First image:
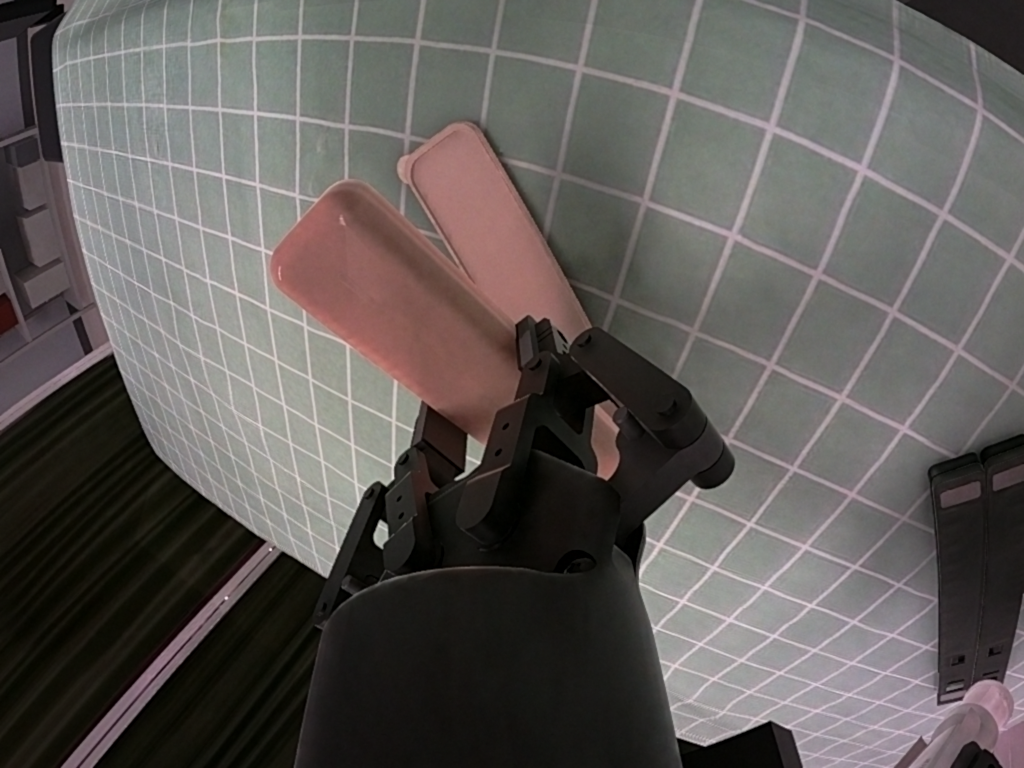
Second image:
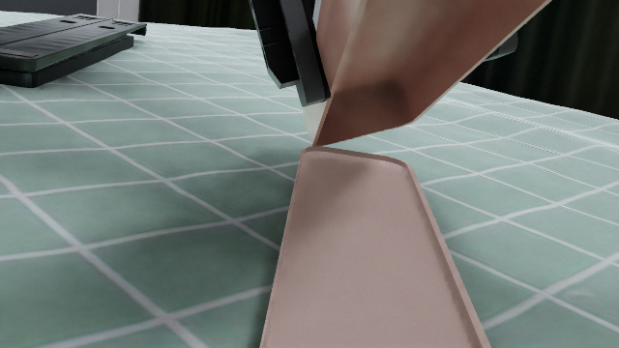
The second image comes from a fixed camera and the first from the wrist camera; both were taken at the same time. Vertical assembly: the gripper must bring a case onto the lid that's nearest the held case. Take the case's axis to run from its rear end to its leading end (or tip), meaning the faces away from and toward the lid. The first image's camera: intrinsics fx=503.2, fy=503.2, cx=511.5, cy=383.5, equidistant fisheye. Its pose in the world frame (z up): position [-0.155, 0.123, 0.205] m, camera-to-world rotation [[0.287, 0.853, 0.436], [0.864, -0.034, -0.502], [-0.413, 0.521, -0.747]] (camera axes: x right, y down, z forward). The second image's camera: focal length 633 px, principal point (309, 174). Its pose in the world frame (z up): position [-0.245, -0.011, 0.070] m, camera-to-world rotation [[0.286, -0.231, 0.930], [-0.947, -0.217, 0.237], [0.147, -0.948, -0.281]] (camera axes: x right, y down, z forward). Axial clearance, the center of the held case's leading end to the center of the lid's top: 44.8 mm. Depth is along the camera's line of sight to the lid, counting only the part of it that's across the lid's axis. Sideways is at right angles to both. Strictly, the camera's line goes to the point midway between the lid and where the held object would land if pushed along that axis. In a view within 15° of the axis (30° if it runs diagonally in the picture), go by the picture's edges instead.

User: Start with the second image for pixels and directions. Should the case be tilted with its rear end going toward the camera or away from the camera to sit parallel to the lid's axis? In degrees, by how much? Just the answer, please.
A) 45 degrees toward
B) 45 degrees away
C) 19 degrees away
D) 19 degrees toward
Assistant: D

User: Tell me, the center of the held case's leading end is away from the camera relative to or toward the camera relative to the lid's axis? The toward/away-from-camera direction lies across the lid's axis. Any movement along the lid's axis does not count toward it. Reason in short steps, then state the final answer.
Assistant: The second image: leading end at (406, 81), lid at (370, 235)
The first image: leading end at (488, 367), lid at (530, 315)
Let g be the gap along the axis, d the offset away from the second image's camera, and s the offset to the right in the second image
s ≈ 1.7 mm
In the second image it looks 42.9 mm out along the axis: 0.93 g + 0.36 d = 42.9
In the first image it looks 1.8 mm across the axis (right is positive): 0.88 d - 0.47 s = 1.8
Solving: g = 45.0 mm, d = 3.0 mm
So: Away

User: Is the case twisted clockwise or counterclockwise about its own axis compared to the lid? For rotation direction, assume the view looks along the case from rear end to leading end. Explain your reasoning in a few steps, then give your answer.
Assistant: Across its leading end, its midline runs from (327, 100) to (484, 61)
Matched to the lid, that would run from (326, 102) to (487, 59)
So it's rolled about 6° counterclockwise
So: Counterclockwise
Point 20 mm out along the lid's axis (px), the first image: (513, 334)
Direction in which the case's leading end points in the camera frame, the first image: [-0.12, -0.63, 0.77]
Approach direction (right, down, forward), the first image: [0.41, -0.52, 0.75]
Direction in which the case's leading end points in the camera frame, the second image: [0.25, 0.96, -0.09]
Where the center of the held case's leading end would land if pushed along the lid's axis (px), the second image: (377, 233)
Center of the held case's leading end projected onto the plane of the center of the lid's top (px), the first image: (530, 321)

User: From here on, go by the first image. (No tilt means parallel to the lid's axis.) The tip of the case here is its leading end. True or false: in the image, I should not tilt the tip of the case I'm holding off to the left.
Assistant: True

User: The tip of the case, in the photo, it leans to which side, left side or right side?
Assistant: left
